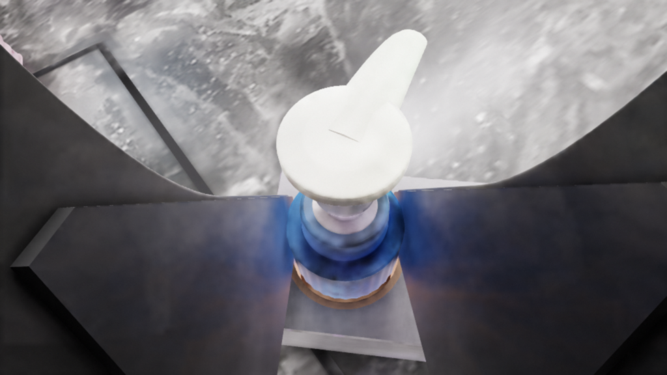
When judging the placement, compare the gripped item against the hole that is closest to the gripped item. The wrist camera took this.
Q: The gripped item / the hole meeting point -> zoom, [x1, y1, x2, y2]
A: [160, 90, 440, 370]
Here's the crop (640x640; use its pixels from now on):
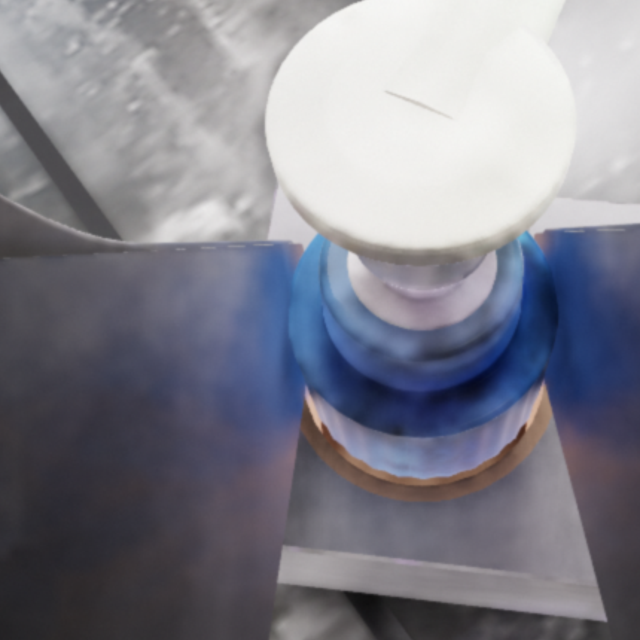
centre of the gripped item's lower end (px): [424, 362]
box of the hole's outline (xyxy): [303, 254, 545, 485]
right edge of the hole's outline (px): [546, 363]
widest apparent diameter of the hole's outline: 243 px
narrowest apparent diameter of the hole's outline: 230 px
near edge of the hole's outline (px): [423, 487]
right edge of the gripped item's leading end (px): [542, 363]
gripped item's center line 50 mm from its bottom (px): [421, 157]
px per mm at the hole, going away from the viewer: 6.8

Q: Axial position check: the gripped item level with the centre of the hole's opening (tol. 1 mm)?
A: no
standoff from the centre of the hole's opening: 8.1 mm
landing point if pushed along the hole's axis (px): [424, 382]
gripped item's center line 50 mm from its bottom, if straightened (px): [424, 157]

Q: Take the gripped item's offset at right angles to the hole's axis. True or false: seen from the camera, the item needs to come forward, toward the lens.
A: False

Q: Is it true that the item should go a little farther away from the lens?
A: Yes
